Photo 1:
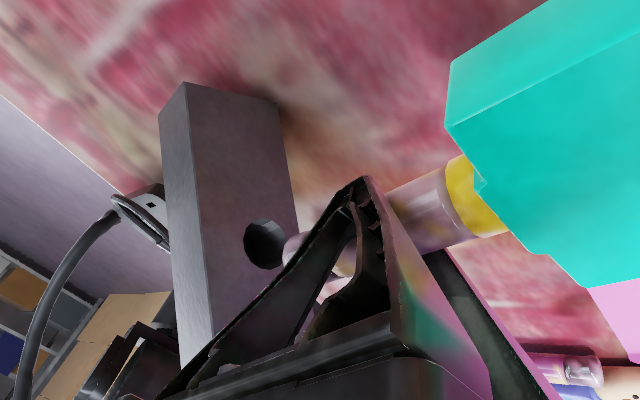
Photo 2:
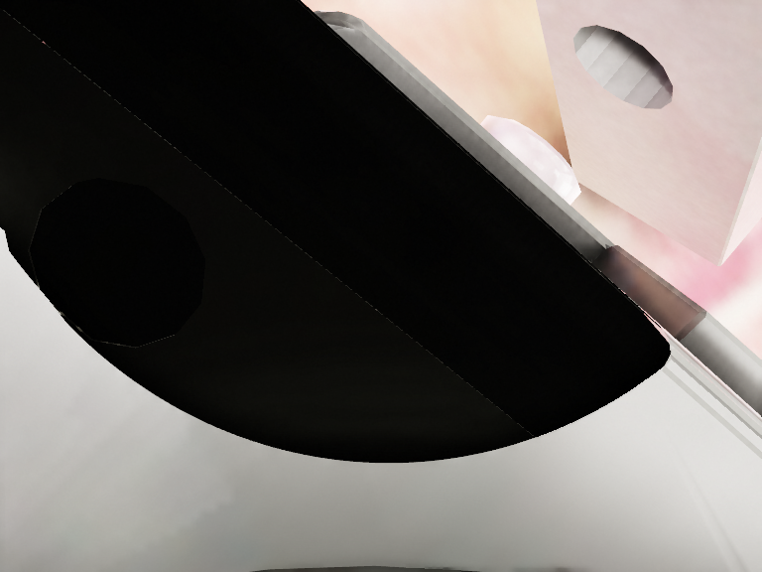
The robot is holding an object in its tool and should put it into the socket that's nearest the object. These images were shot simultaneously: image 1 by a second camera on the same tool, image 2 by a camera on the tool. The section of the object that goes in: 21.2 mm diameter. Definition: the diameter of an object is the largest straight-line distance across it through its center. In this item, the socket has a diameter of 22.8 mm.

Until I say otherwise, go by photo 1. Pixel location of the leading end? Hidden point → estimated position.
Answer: (302, 262)

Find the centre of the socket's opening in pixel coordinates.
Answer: (266, 243)

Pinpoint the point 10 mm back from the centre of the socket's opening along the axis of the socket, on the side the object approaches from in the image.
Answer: (279, 238)

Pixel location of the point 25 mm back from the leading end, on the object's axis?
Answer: (350, 244)

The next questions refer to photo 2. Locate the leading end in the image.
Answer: (538, 148)

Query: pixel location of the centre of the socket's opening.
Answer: (621, 69)

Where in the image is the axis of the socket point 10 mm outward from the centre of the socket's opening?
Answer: (588, 109)

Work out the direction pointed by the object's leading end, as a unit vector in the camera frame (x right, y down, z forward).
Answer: [0.64, -0.76, -0.09]

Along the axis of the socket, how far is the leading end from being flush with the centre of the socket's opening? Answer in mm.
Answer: 26 mm

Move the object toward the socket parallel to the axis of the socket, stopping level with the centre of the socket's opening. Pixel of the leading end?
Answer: (634, 33)

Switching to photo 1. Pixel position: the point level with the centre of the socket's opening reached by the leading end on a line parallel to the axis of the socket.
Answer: (264, 273)

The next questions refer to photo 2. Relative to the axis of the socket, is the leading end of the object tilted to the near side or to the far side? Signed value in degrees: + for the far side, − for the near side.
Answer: -4

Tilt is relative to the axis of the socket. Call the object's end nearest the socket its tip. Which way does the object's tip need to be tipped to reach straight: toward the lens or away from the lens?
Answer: Away from the lens, by 4°.

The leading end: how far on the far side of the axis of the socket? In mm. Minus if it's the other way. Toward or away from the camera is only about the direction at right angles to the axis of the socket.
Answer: -13

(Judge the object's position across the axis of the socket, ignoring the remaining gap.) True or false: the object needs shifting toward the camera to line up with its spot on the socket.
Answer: False

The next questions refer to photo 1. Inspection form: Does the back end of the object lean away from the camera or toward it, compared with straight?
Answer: The back end leans 3° away from the camera.

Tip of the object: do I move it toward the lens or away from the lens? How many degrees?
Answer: Away from the lens, 3°

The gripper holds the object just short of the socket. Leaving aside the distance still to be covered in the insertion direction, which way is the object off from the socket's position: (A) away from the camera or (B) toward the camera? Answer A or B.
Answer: B

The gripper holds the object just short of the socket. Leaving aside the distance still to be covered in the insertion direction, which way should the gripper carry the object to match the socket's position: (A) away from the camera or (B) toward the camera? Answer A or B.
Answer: A

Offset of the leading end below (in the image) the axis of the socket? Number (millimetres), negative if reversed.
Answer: 12

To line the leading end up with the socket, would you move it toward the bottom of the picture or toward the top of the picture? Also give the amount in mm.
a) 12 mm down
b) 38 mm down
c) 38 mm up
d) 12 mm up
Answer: d
